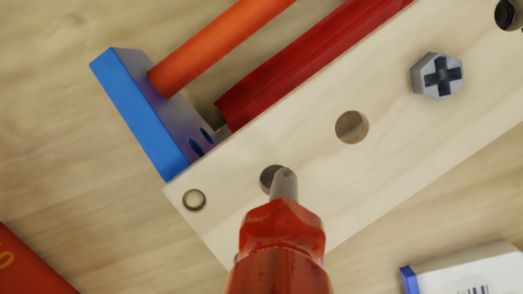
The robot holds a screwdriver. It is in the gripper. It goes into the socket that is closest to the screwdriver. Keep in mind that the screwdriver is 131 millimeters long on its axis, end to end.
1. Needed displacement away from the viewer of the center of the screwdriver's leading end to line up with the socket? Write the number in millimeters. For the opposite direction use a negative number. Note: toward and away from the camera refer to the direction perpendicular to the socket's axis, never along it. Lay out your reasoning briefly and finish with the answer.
Leading end at (285, 171), socket at (276, 180)
Gap along the axis ≈ 8.9 mm
Pushed straight in, it lands at (283, 165)
Its miss has a component of 12.8 px toward the viewer
Scale that way ≈ 2.17 px/mm
Offset = 12.8 / 2.17 = 5.9 mm
Final answer: 5.9
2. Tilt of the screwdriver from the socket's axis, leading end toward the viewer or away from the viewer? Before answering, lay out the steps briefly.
If it were straight, the screwdriver would be seen about 17° from end-on
It's seen about 21° from end-on
Its tail end leans 21 - 17 = 4° away from the viewer, so its leading end points toward the viewer
Final answer: toward
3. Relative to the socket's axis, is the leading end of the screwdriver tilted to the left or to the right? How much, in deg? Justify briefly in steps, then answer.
Leading end at (285, 171)
50 mm back along its center line: (282, 231)
If it were straight, that would be at (300, 217)
The difference has a component of 21.1 px to the left
At about 3.39 px/mm, that's 21.1 / 3.39 = 6.2 mm
Its tail end leans asin(6.2 / 50) = 7° that way, so its leading end points to the right
Final answer: 7° right
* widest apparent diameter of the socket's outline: 33 px
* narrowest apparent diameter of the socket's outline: 31 px
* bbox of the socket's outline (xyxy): [259, 164, 292, 196]
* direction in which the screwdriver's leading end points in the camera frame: [0.08, -0.30, 0.95]
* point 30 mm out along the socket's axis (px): (281, 205)
